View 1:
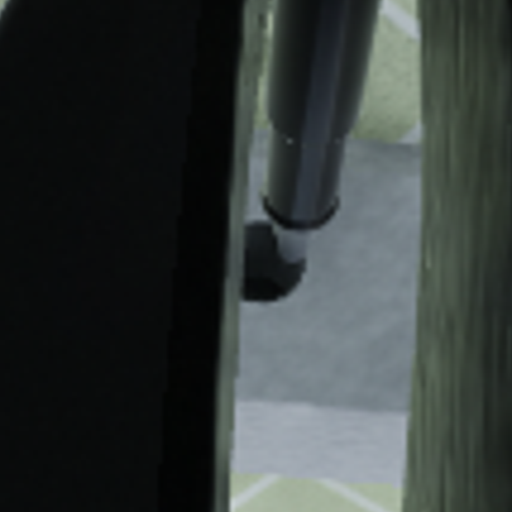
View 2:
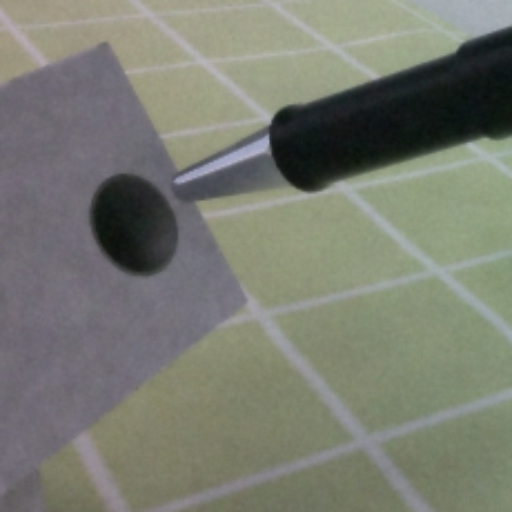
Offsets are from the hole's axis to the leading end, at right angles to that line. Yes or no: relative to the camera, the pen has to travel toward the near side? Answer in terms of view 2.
No

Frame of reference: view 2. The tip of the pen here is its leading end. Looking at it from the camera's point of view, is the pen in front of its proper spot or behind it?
front

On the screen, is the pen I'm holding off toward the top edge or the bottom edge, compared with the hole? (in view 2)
top
